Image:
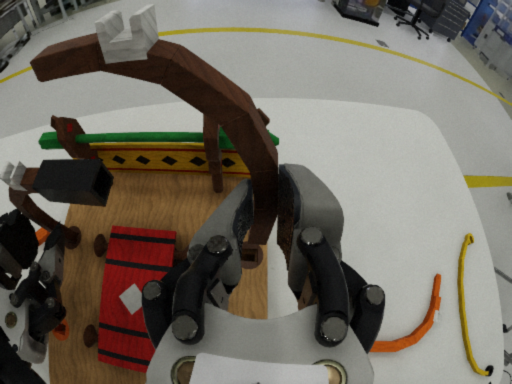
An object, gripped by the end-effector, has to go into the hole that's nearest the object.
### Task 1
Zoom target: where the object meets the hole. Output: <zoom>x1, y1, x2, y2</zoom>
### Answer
<zoom>190, 190, 290, 290</zoom>
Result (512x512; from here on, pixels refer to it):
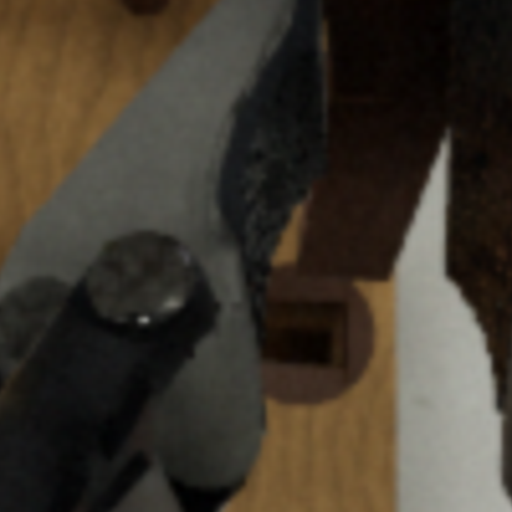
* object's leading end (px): (342, 255)
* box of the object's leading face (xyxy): [299, 226, 383, 284]
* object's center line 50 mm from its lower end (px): (377, 120)
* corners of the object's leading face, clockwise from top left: (302, 226), (383, 230), (382, 284), (299, 280)
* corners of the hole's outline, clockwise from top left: (260, 300), (344, 303), (343, 365), (258, 362)
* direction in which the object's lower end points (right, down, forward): [-0.09, 0.52, 0.85]
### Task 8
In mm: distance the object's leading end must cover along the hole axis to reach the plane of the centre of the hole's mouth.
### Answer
Can't tell exactly from nearly end-on: roughly 21 to 45 mm. A side view would help.
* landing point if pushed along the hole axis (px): (326, 300)
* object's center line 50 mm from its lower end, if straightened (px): (377, 150)
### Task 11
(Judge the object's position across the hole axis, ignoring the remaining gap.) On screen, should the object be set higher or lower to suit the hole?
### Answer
lower
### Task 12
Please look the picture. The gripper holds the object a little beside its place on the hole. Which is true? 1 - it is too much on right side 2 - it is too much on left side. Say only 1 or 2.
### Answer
1
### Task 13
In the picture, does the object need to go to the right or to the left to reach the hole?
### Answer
It needs to go to the left.
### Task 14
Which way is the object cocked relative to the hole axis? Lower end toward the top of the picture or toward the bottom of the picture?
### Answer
down
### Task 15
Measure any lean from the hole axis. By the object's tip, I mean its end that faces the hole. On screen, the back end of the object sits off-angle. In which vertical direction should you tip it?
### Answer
Down
